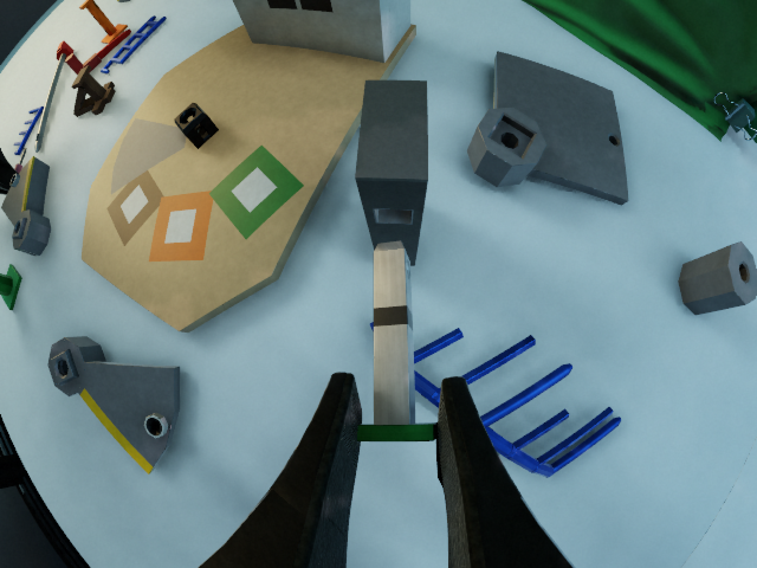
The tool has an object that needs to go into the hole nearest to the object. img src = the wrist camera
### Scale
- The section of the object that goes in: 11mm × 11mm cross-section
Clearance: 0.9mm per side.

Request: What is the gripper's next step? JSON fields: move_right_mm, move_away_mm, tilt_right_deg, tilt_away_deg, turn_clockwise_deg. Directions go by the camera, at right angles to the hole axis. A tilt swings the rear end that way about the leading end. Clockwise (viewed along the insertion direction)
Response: {"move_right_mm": 0.1, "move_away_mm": -2.5, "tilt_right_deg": -4, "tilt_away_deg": 11, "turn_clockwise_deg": 11}
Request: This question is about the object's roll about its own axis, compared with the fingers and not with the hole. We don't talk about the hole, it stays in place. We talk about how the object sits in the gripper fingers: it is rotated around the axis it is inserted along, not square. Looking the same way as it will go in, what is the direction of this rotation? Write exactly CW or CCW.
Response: CCW
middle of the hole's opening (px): [393, 216]
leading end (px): [391, 247]
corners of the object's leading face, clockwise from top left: [376, 242], [402, 239], [406, 251], [382, 254]
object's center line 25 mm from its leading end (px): [393, 314]
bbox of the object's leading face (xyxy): [376, 239, 406, 254]
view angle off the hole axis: 68°
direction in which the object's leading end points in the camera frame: [-0.01, -0.93, 0.37]
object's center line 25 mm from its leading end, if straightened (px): [388, 317]
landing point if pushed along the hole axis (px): [393, 219]
